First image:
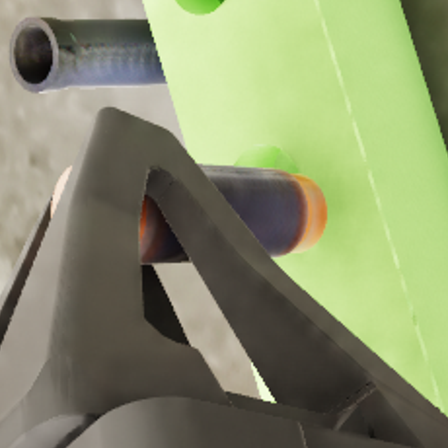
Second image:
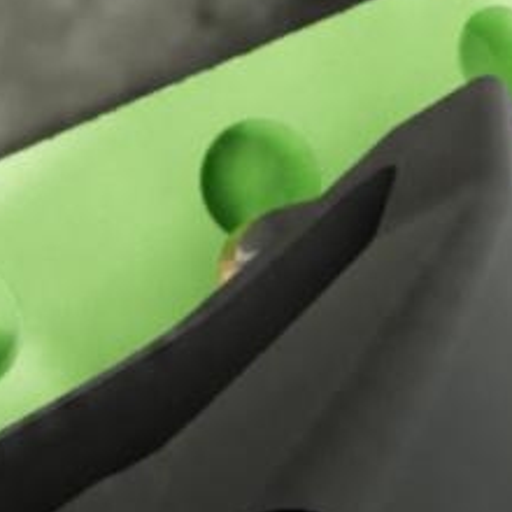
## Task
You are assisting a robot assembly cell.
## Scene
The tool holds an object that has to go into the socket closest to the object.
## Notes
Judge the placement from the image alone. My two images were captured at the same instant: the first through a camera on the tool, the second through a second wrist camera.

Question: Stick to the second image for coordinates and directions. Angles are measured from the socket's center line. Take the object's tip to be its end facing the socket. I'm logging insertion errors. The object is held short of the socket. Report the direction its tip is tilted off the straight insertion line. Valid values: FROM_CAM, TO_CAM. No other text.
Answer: TO_CAM

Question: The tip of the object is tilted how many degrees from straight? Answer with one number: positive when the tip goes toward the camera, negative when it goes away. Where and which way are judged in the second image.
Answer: +8°

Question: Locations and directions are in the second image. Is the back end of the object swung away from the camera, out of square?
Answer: Yes

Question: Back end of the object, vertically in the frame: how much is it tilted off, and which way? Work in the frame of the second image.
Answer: 4°, up

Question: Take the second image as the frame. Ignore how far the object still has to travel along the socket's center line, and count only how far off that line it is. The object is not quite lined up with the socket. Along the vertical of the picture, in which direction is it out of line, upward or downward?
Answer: Downward

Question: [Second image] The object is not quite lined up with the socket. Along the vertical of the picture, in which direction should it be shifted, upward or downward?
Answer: Upward

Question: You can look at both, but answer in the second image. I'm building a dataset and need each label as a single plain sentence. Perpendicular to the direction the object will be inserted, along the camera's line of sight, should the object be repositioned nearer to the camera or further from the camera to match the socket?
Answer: It should be repositioned further from the camera.

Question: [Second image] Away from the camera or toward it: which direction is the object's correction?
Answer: Away from the camera.

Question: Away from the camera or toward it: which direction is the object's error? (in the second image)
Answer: Toward the camera.
